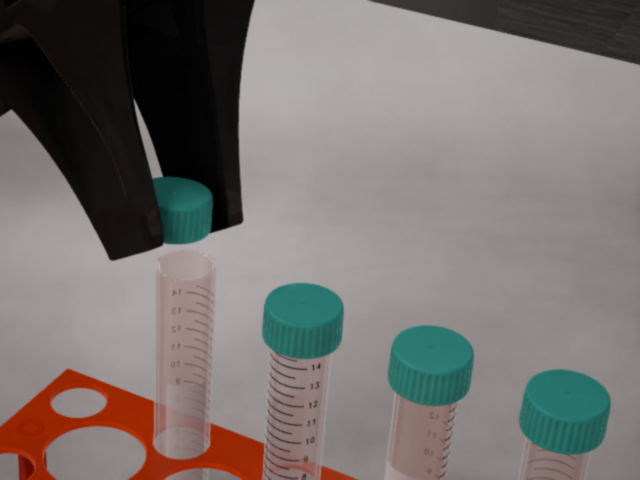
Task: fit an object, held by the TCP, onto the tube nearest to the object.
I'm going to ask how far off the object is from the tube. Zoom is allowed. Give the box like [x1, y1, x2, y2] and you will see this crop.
[90, 160, 270, 340]
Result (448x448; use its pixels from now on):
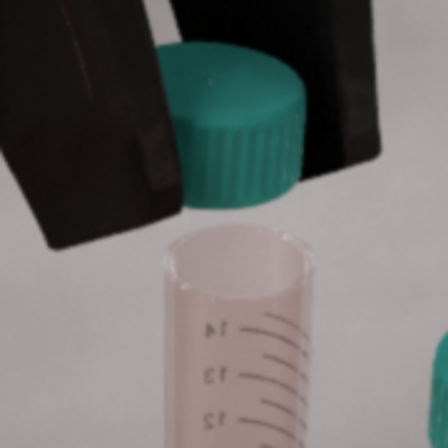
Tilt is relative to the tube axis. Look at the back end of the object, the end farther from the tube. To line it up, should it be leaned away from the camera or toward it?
Toward it
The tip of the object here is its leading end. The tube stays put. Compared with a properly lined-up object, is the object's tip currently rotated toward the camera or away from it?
The tip is rotated 4° toward the camera.
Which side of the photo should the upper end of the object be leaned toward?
The left.
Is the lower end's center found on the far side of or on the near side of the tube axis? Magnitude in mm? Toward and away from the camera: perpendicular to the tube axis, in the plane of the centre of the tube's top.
7.5 mm to the far side
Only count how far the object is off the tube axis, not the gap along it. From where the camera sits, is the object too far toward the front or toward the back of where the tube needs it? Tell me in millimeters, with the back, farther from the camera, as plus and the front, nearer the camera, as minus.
+7.5 mm
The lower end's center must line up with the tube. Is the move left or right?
Right
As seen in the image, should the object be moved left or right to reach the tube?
Right
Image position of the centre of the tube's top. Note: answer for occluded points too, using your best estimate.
[239, 261]
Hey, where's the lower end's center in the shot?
[203, 166]
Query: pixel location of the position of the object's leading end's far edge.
[204, 123]
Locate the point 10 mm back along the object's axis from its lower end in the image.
[210, 84]
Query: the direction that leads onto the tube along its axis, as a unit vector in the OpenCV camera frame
[-0.07, 0.85, 0.52]
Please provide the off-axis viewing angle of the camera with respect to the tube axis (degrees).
58
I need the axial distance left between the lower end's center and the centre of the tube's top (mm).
7.6
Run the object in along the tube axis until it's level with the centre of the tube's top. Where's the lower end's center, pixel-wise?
[202, 224]
